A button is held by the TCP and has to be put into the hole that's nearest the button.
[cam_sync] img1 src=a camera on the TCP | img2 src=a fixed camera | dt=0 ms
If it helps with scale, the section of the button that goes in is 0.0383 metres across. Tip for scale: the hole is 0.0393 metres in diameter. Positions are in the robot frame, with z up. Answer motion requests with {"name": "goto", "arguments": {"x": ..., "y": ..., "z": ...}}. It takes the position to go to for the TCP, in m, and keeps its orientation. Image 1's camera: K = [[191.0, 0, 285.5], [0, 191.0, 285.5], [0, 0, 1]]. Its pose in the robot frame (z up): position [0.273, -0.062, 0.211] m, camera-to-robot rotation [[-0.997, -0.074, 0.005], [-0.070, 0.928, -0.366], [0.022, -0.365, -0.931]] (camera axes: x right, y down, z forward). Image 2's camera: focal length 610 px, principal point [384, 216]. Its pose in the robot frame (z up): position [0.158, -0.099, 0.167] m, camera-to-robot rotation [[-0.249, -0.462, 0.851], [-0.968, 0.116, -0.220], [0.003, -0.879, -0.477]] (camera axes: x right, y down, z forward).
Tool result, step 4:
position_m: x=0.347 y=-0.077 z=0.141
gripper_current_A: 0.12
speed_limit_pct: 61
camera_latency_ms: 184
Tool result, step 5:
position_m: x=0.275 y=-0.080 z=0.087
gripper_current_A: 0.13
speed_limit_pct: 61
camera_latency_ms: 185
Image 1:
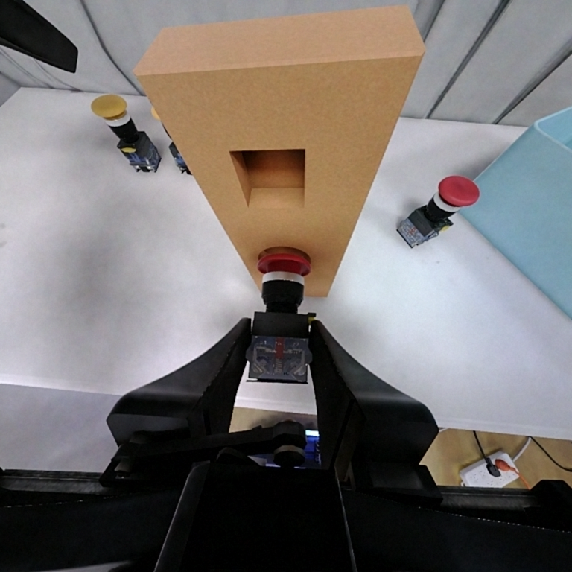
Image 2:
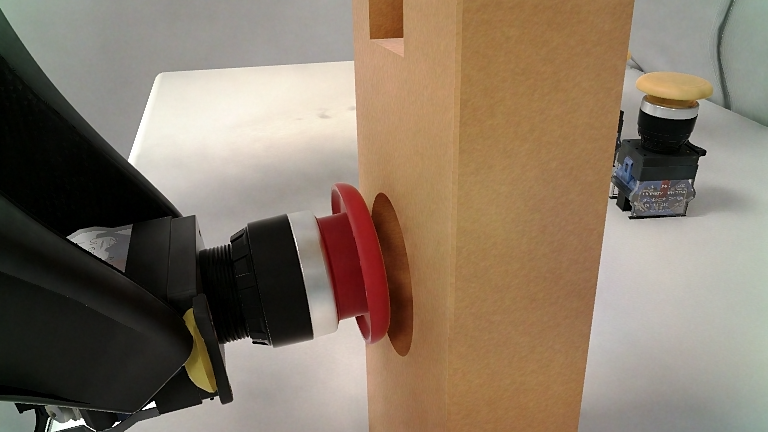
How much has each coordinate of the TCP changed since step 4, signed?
x=-0.072 y=-0.003 z=-0.054
